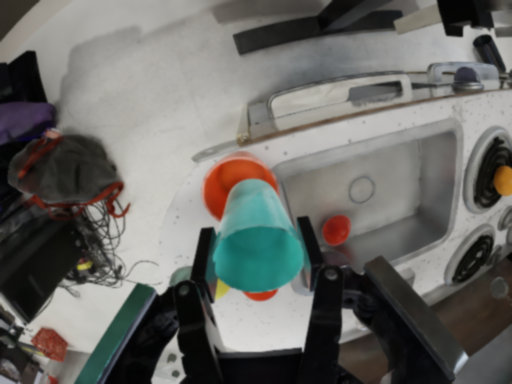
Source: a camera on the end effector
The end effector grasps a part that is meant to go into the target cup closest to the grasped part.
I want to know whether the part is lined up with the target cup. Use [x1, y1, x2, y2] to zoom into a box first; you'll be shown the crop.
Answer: [150, 100, 340, 290]
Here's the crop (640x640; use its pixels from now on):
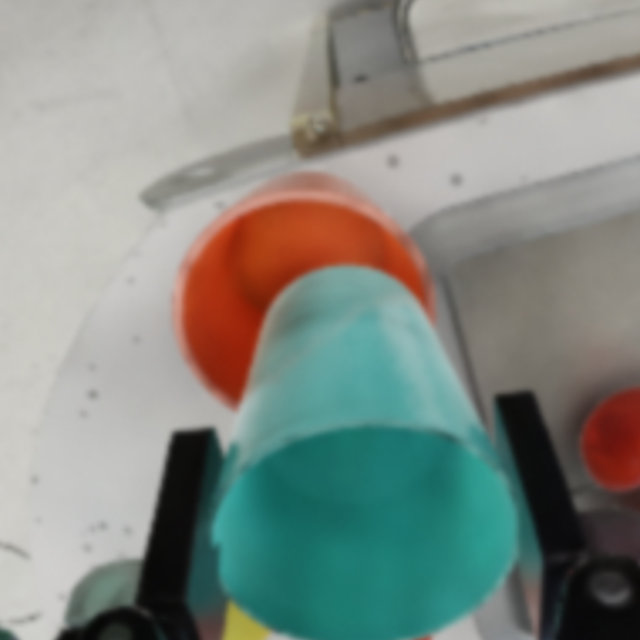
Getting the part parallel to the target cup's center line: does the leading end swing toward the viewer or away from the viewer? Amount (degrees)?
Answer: Away, 2°
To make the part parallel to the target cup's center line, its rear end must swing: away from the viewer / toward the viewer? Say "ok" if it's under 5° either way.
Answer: ok
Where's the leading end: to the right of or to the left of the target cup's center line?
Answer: Right
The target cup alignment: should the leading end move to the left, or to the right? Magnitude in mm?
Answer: Left, 9.0 mm
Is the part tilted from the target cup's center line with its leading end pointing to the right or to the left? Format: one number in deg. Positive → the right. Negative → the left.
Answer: -1
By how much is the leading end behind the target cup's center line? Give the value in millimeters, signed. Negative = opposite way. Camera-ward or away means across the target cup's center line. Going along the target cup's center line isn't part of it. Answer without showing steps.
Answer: 4.7
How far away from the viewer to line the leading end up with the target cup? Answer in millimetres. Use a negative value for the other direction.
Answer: -4.7
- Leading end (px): [345, 339]
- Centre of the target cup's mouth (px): [303, 318]
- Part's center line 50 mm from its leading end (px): [358, 484]
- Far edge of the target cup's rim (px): [306, 423]
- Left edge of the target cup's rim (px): [181, 320]
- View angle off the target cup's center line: 25°
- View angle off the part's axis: 29°
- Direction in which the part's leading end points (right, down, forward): [-0.06, -0.45, 0.89]
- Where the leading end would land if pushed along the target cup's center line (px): [345, 337]
